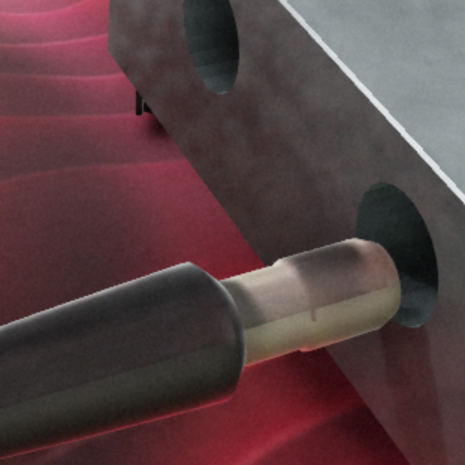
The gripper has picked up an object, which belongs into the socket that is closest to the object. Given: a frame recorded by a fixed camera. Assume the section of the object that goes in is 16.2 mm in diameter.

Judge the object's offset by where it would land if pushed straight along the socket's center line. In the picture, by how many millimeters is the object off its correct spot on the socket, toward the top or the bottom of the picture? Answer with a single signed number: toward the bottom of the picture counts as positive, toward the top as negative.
+2 mm
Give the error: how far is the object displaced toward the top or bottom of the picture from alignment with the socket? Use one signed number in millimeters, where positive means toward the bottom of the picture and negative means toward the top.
+2 mm
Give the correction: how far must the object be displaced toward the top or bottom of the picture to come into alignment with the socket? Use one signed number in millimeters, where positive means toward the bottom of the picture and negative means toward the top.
-2 mm
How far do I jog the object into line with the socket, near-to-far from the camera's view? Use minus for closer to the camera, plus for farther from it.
-2 mm
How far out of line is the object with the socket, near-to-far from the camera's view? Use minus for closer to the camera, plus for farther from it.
+2 mm
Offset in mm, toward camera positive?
-2 mm
